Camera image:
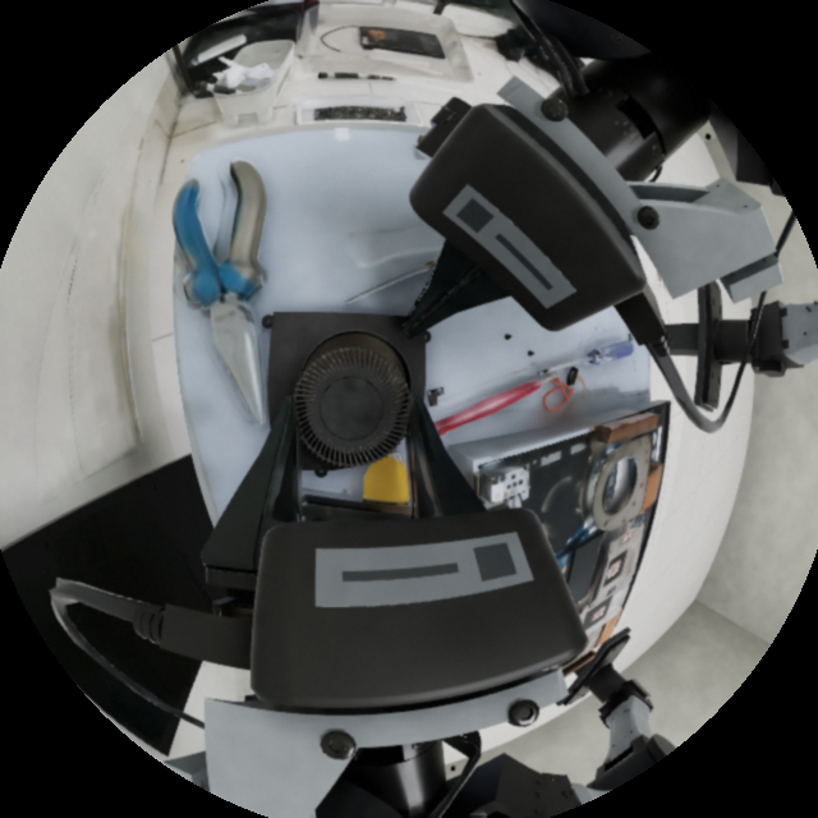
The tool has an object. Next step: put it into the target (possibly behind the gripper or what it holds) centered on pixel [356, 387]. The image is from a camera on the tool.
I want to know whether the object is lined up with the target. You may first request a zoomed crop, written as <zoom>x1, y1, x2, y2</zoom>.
<zoom>190, 250, 460, 520</zoom>
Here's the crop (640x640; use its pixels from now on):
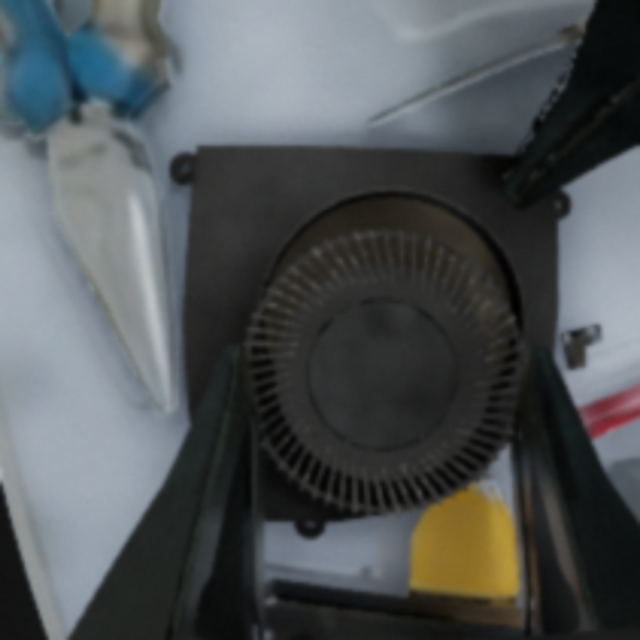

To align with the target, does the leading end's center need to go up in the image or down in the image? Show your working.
Leading end at x=383, y=373, target at x=393, y=325
Gap along the axis ≈ 12.8 mm
Pushed straight in, it lands at x=378, y=366
Its miss has a component of 40.4 px down in the image
Scale that way ≈ 4.43 px/mm
Offset = 40.4 / 4.43 = 9.1 mm
So: up

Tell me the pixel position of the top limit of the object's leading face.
x=381, y=230

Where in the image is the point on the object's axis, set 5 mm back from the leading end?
x=382, y=375

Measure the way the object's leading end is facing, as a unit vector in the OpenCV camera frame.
[-0.15, -0.09, 0.98]

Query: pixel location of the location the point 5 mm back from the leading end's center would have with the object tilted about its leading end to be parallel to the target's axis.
x=385, y=376
